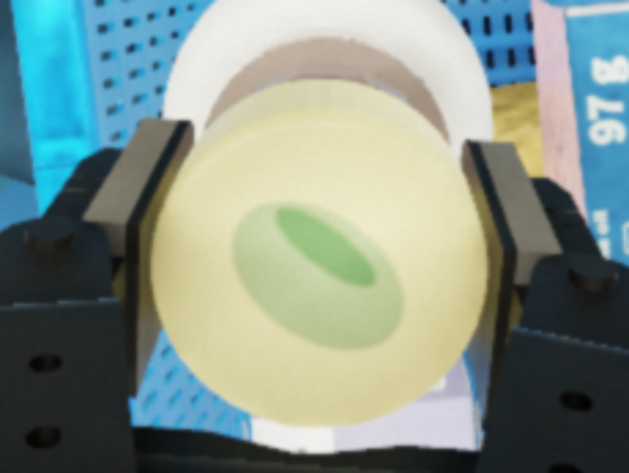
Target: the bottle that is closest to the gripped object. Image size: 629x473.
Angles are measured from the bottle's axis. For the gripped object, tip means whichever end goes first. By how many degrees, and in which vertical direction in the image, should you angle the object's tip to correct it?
5° down
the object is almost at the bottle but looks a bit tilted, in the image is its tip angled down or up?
its tip is angled up.
